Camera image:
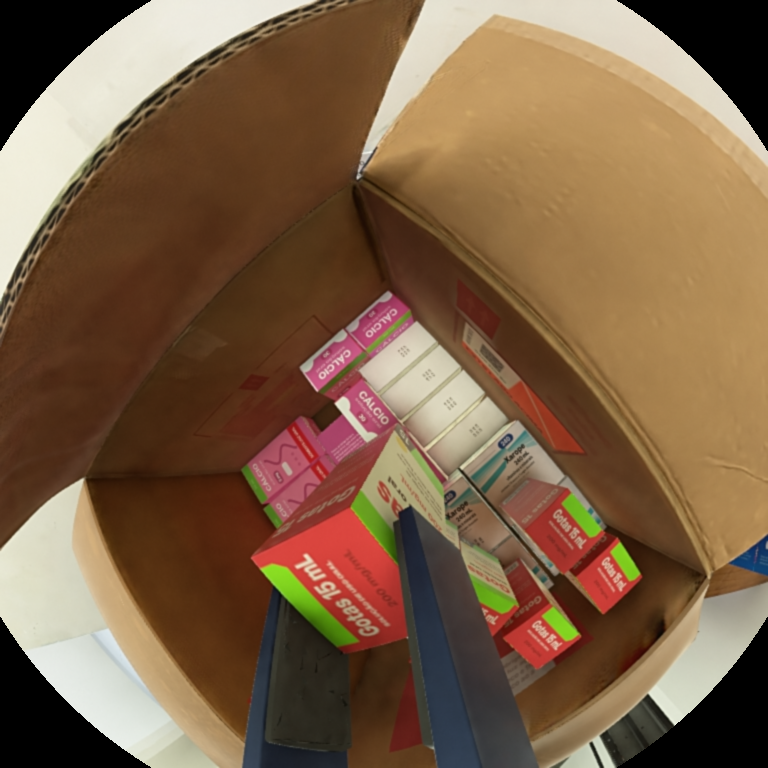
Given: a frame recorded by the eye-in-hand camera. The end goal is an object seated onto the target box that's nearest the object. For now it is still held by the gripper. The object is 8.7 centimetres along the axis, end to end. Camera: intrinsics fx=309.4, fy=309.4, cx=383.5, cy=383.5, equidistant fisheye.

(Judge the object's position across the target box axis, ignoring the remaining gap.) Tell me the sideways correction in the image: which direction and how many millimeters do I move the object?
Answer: Left, 4.8 mm
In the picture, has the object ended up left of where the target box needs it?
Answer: No
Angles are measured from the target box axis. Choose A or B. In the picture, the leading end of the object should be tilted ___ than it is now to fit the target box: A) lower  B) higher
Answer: A
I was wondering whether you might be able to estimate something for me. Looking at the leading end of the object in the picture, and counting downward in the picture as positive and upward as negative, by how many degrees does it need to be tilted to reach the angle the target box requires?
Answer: +17°
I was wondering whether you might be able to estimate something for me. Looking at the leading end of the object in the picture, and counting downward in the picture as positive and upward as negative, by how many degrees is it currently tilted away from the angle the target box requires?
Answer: -17°
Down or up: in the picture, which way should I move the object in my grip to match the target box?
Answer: down
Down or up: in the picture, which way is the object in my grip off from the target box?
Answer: up
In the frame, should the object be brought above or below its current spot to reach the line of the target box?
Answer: Below
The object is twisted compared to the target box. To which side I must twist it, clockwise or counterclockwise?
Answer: Counterclockwise
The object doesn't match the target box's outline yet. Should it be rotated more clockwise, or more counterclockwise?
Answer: It should be rotated more counterclockwise.
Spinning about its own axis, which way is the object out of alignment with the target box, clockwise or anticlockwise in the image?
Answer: It's out clockwise.
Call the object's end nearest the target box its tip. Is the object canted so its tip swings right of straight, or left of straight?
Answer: Left
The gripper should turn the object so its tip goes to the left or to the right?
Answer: So the tip goes to the right.
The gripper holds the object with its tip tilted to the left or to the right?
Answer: The tip is tilted to the left.
